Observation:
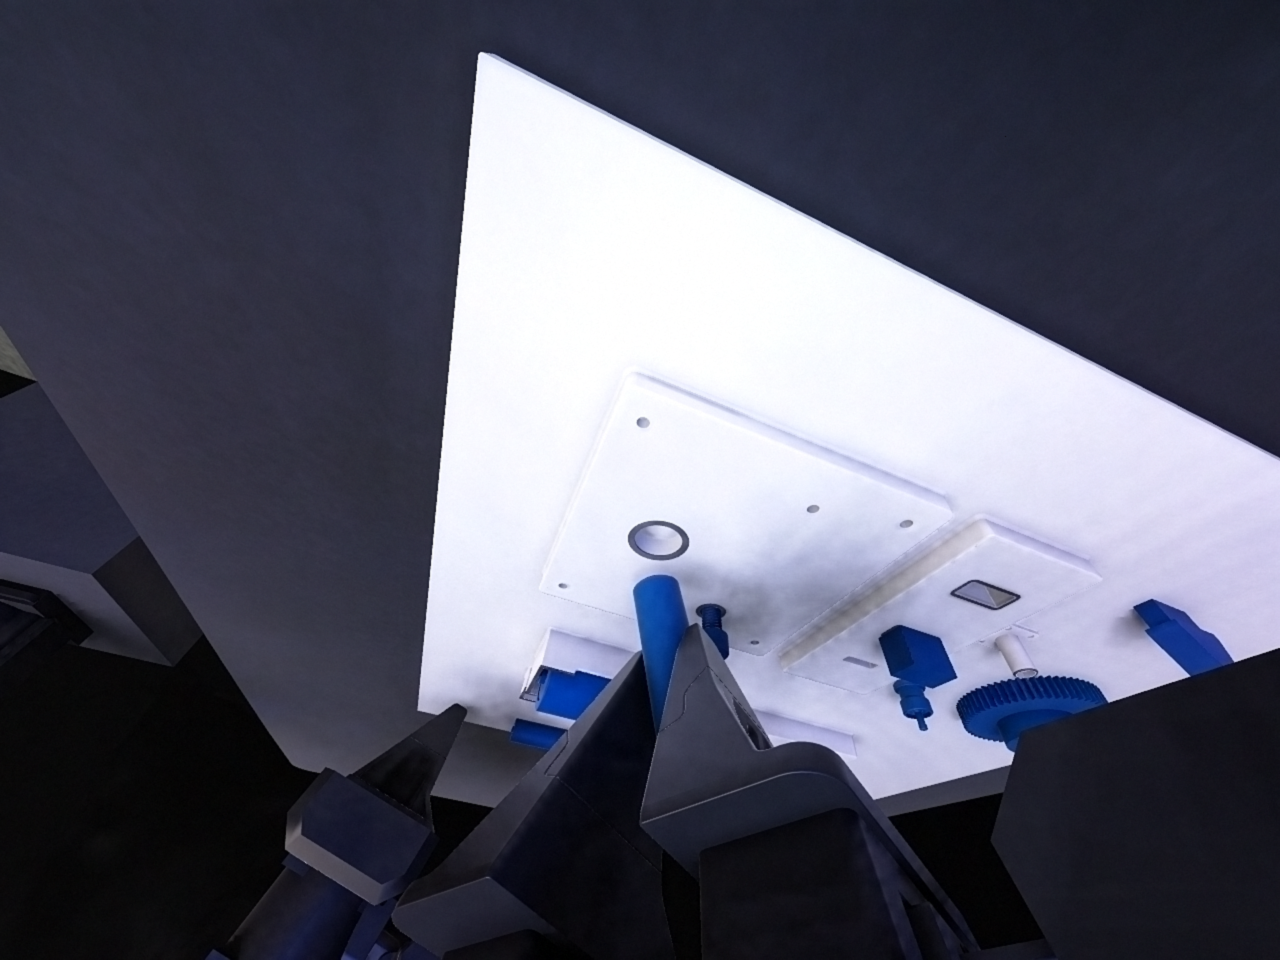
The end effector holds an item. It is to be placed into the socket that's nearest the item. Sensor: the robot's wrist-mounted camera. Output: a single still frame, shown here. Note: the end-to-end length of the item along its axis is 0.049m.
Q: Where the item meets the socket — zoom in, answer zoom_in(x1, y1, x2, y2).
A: zoom_in(520, 480, 730, 690)
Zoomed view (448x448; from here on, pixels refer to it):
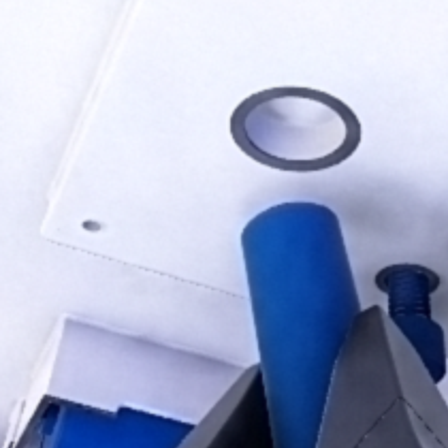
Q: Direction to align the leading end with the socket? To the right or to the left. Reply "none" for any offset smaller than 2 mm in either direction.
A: none
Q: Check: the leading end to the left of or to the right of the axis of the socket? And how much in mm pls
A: right, 0.4 mm
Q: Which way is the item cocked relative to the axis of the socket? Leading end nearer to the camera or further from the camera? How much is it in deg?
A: further, 0.8 degrees
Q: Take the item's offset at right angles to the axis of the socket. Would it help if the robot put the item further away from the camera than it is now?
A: No
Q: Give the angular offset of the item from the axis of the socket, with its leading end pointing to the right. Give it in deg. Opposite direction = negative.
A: -14.0
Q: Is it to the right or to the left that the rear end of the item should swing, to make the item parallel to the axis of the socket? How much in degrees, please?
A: left, 14.0 degrees
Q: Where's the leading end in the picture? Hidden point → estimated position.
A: [289, 230]
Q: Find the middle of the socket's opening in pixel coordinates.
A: [295, 131]
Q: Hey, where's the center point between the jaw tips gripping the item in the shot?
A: [335, 347]
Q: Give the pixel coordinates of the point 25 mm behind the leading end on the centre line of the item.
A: [320, 379]
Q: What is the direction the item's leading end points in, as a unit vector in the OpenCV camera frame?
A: [-0.15, -0.66, 0.74]
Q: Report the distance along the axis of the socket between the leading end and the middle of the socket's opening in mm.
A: 14.6 mm
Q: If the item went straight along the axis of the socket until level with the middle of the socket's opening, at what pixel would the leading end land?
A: [295, 158]
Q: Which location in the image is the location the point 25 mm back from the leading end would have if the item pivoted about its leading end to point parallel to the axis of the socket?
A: [277, 380]
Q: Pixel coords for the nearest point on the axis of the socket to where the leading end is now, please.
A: [289, 203]
